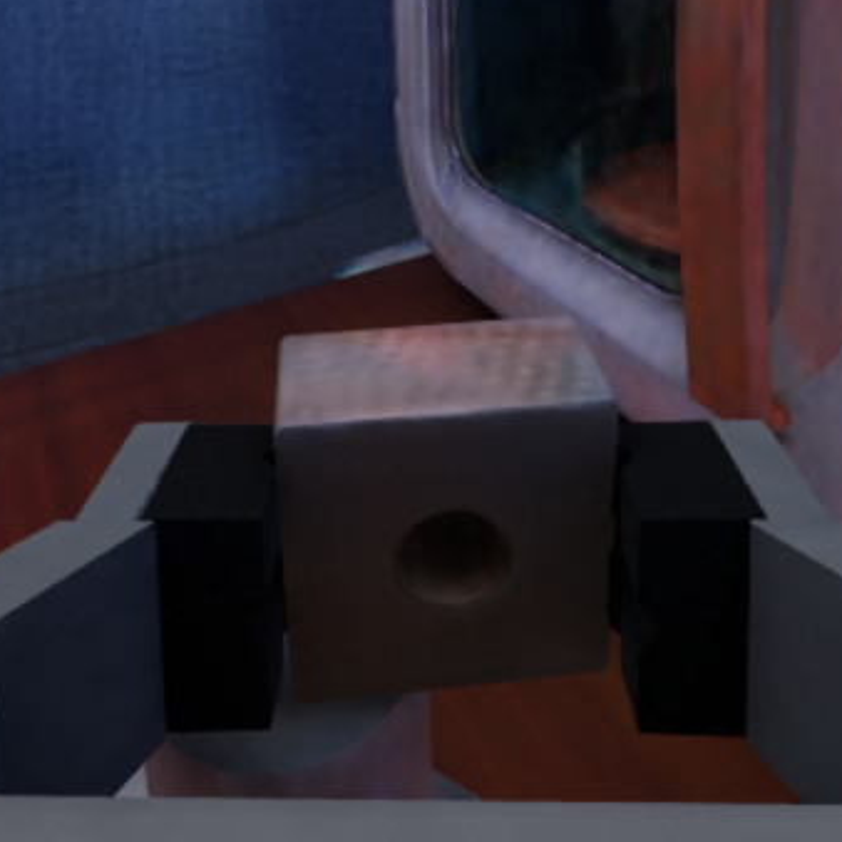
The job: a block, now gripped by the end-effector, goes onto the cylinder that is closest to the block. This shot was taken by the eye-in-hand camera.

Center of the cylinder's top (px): [282, 626]
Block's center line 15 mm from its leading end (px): [440, 494]
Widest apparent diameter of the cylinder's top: 307 px
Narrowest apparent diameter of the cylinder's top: 246 px
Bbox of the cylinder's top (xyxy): [132, 518, 427, 775]
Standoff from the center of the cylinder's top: 0.7 mm
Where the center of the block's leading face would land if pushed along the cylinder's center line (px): [443, 629]

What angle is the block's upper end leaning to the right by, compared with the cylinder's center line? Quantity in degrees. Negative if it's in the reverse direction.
0.3

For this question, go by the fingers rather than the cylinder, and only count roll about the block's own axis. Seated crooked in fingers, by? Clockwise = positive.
-7.2°

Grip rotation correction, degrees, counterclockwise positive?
-7.2°

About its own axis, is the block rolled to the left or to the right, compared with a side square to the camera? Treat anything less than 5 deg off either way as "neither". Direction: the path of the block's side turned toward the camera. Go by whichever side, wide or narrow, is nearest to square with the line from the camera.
Right

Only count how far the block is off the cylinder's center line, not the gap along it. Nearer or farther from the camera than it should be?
nearer
